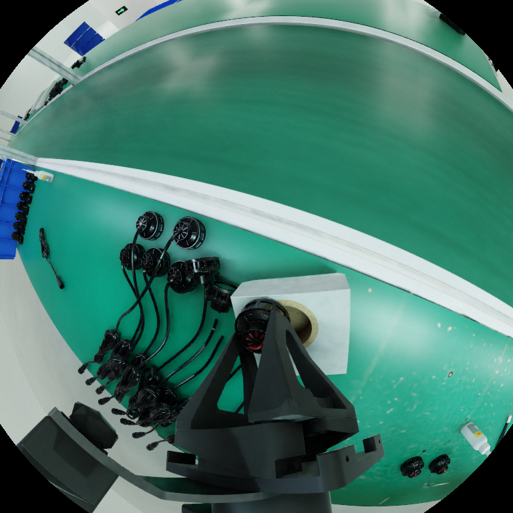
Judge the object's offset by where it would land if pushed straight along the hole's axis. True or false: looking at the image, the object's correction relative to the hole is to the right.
True
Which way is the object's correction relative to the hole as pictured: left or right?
Right
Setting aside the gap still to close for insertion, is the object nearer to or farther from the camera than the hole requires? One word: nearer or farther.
nearer
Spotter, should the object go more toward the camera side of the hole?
No
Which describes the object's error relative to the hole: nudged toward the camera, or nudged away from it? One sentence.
It's nudged toward the camera.
